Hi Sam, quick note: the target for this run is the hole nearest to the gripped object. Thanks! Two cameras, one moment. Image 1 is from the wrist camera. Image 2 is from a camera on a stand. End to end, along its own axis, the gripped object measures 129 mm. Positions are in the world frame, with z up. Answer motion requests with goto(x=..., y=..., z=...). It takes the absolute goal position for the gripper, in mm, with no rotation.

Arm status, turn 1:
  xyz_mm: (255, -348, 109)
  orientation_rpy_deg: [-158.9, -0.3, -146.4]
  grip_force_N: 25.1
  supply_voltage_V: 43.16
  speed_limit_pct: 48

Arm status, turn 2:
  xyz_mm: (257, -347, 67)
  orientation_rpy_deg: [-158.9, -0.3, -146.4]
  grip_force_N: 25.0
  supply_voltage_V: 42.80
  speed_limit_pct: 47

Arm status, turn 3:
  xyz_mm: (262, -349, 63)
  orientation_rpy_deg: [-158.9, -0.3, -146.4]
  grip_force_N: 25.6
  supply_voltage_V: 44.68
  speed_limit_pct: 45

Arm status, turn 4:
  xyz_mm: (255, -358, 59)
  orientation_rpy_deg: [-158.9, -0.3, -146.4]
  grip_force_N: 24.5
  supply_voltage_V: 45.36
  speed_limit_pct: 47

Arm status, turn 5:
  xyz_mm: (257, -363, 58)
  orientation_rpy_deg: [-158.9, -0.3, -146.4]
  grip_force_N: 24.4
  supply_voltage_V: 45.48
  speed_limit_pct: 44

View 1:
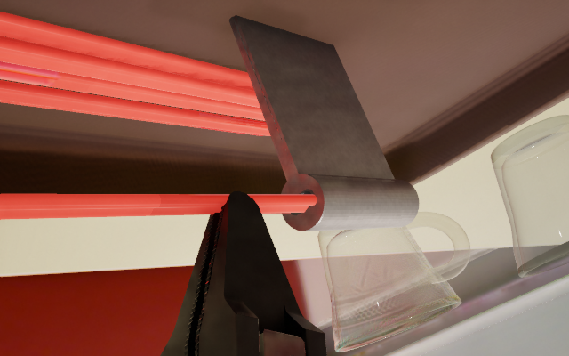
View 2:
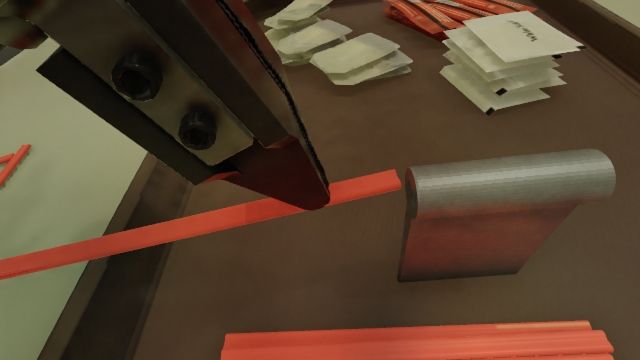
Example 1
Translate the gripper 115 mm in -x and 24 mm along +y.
goto(x=142, y=-339, z=58)
